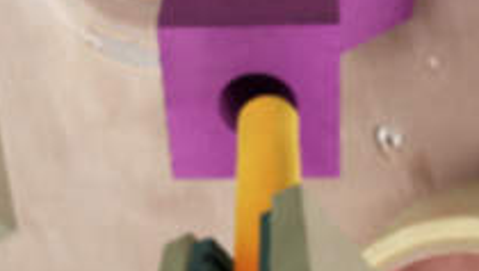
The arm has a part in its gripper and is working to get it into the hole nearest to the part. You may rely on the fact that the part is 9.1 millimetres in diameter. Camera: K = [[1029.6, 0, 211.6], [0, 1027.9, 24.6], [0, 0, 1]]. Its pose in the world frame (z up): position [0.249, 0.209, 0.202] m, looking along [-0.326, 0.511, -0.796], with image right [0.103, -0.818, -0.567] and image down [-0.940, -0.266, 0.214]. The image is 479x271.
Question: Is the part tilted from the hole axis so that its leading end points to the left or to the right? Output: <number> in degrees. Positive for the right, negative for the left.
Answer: -1
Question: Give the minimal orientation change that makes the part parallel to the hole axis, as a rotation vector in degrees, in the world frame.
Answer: [-2, 3, 2]
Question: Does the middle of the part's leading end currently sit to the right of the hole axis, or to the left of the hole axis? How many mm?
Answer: 2 mm right
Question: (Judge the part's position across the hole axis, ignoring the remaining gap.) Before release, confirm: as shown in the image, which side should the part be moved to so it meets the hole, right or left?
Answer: Left
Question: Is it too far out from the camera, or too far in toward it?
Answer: Too far in toward the camera, 3 mm.
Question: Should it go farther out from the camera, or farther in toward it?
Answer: Farther out from the camera, 3 mm.
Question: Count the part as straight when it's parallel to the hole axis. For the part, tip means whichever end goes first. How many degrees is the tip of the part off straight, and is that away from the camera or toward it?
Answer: 4°, toward the camera
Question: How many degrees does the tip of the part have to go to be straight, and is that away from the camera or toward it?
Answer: 4°, away from the camera
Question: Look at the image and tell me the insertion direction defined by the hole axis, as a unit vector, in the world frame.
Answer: [0.21, 0.52, -0.83]
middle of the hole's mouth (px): [257, 106]
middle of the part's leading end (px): [268, 109]
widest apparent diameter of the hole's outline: 80 px
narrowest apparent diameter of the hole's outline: 65 px
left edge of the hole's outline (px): [217, 104]
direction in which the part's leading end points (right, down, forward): [0.04, -0.57, 0.82]
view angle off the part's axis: 39 degrees
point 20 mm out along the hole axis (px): [253, 186]
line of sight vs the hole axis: 35 degrees
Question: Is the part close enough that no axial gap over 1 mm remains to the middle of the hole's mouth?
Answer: no
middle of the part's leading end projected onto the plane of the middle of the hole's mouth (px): [268, 91]
